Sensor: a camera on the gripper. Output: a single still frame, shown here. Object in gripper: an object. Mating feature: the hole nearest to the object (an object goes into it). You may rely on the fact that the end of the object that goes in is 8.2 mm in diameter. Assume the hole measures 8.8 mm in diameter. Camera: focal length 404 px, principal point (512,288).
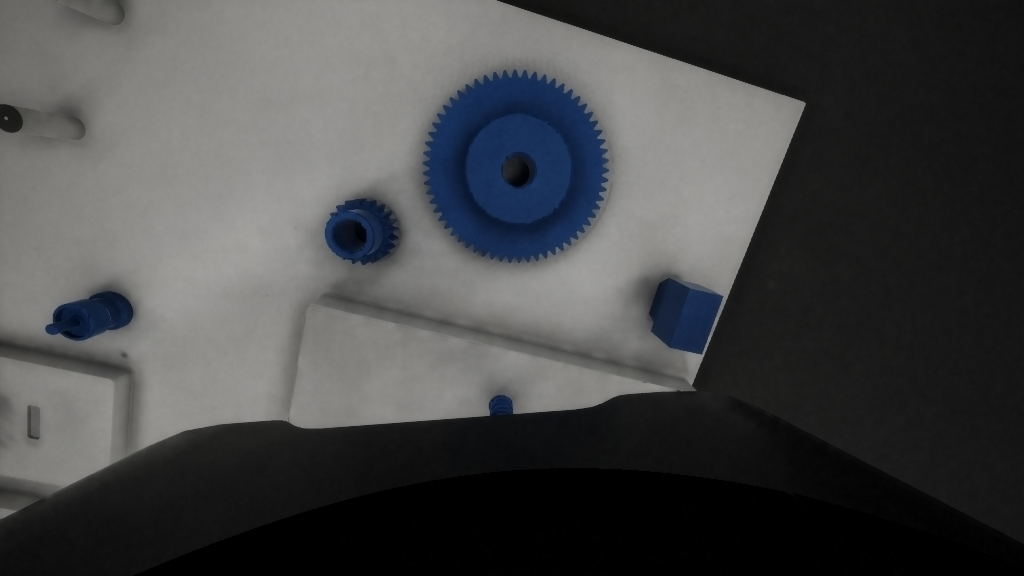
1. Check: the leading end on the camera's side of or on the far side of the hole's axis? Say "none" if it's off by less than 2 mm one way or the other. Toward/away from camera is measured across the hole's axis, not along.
camera's side

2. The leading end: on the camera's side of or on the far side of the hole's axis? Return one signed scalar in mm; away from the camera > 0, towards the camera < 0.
-2.6
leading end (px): (501,404)
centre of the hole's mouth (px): (500,406)
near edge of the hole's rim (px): (500,395)
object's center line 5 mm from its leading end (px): (501,411)
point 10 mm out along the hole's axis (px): (501,421)
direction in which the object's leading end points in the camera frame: [-0.04, -0.25, 0.97]
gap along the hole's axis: 3.1 mm
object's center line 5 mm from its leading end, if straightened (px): (501,411)
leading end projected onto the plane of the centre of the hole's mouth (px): (501,399)
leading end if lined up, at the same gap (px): (501,410)
